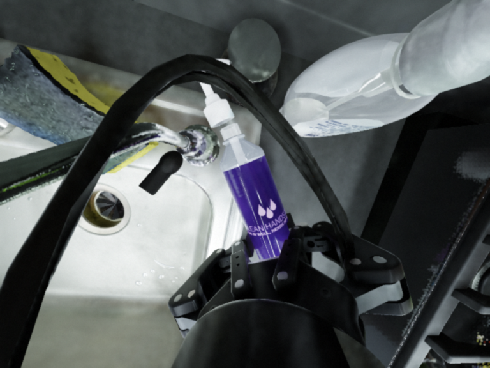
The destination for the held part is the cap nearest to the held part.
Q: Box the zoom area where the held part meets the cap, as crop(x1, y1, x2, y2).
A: crop(190, 90, 290, 190)
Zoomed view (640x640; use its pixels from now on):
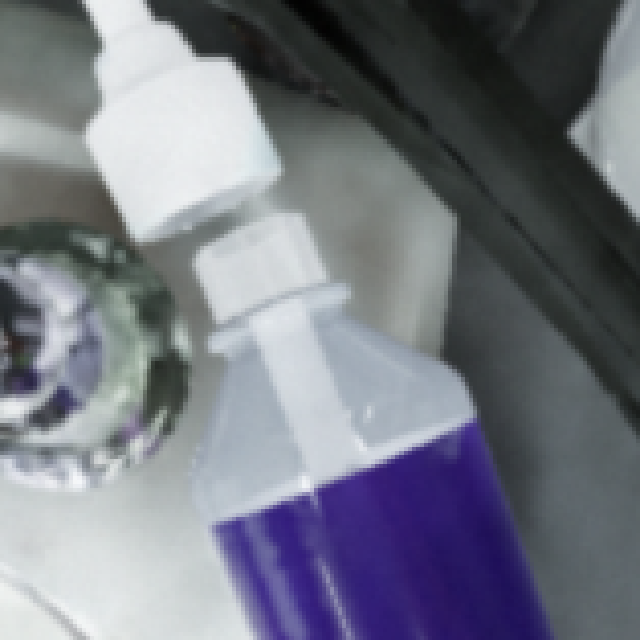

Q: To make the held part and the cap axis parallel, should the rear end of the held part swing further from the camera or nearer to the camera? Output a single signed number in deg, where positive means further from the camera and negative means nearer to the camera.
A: 6

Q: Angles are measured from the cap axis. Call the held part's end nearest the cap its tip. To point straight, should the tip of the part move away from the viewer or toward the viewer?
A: toward

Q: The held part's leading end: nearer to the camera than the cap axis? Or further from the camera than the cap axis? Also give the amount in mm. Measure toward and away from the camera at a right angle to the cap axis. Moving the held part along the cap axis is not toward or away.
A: Hard to tell from this view: somewhere between 3.0 mm nearer and 15.0 mm further. A closer look or another angle would help.

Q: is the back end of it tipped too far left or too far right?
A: left

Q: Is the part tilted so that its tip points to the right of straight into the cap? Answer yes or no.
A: yes

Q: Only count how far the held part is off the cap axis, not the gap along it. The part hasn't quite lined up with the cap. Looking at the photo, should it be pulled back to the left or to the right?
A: It should be pulled back to the left.

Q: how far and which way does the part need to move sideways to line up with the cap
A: 3.3 mm left

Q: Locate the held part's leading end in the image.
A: [247, 239]

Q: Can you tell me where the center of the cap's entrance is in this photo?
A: [208, 207]

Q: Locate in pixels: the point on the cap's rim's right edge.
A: [270, 176]

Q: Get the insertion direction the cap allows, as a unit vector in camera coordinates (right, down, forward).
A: [-0.41, -0.86, -0.29]

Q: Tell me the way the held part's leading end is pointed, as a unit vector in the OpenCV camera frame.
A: [-0.37, -0.91, -0.19]

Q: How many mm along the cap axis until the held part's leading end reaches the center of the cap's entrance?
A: 5.8 mm

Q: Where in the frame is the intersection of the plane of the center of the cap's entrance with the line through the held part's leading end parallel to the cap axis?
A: [230, 202]
